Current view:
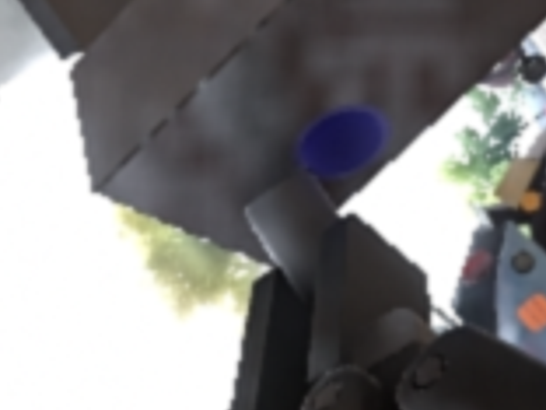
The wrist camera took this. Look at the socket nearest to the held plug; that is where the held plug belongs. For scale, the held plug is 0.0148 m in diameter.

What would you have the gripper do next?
Tilt the held plug's tail end 9° to the left and 33° nearer to the camera, pivoting on its leading end. Shift the held plug 14.6 mm to the right. Then guide it straight in.
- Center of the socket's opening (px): [342, 143]
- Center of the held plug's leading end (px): [274, 184]
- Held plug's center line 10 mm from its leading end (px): [303, 230]
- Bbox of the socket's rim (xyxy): [300, 110, 383, 174]
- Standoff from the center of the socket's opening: 3.0 mm
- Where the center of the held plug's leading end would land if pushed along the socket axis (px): [270, 173]
